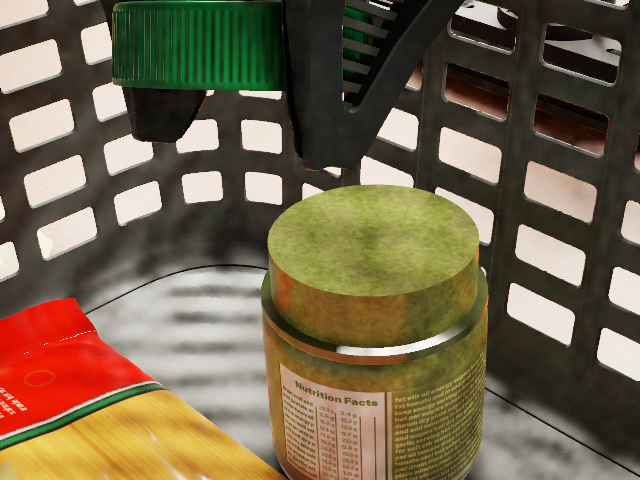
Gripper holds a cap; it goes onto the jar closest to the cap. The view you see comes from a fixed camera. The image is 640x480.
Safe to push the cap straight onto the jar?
No. Tilt the cap's upper end 3° to the left and 22° toward the viewer, pivoting on its bottom. Shift the cap 33.0 mm to the right. Then slide it straight on.
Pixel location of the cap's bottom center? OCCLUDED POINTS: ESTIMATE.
(243, 85)
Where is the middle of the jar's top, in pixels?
(372, 235)
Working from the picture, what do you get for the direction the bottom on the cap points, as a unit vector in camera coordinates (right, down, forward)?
[-0.01, 0.98, 0.18]
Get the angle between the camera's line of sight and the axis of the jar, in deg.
58°
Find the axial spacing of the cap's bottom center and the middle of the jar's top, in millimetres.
47.2 mm
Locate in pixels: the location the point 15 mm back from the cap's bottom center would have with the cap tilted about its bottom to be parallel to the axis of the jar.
(239, 30)
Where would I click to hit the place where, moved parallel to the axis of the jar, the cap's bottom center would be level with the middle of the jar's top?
(256, 238)
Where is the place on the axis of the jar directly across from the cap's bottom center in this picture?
(370, 81)
